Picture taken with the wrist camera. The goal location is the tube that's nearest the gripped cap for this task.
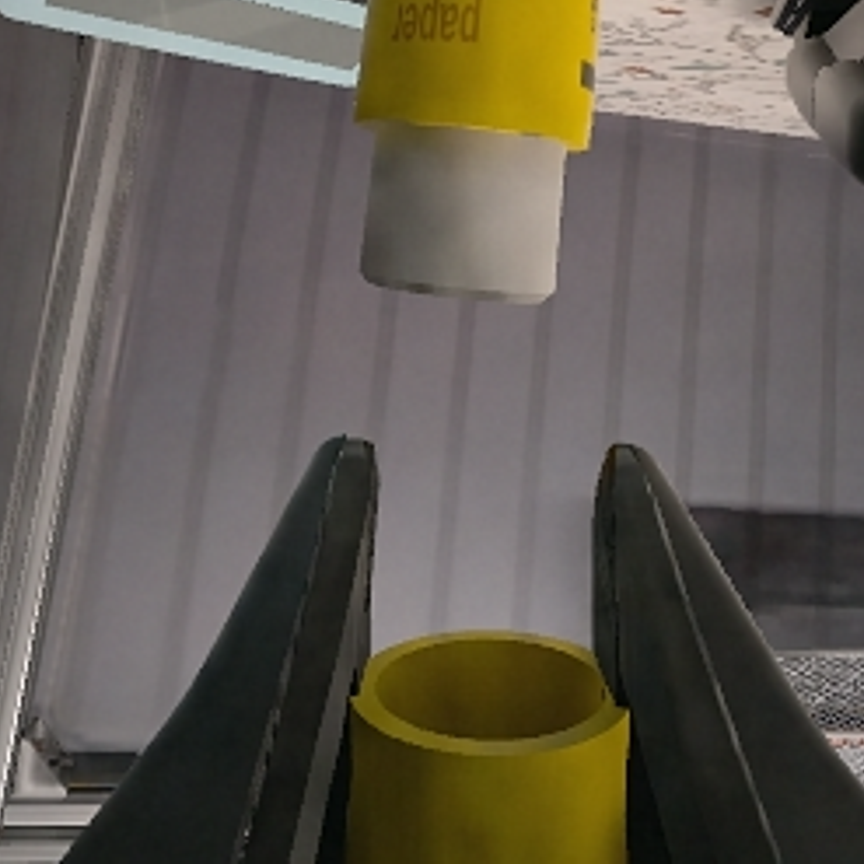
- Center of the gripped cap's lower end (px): (490,683)
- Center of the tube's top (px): (455,290)
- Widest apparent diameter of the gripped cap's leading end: 283 px
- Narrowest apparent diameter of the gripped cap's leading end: 125 px
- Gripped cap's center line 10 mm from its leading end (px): (491,812)
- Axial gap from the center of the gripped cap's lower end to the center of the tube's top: 34.2 mm
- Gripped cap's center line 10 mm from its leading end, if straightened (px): (479,808)
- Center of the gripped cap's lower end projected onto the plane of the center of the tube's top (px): (522,298)

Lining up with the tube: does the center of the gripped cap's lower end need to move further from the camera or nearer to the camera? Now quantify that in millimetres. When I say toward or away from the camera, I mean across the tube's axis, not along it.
Hard to tell from this view: somewhere between 12.0 mm nearer and 5.0 mm further. I'd look again from closer, or from another side.

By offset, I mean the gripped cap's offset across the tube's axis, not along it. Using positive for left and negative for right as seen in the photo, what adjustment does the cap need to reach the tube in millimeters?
+6.8 mm

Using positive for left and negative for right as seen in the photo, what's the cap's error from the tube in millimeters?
-6.8 mm

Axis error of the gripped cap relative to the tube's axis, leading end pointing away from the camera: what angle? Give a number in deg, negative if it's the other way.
2.4

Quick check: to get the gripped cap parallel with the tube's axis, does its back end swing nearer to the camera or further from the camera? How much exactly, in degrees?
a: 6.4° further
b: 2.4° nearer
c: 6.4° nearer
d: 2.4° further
d

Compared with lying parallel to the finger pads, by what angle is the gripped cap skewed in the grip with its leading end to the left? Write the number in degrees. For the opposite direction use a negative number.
1.2

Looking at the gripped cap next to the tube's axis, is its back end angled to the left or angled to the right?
Right
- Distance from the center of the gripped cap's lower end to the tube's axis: 6.8 mm
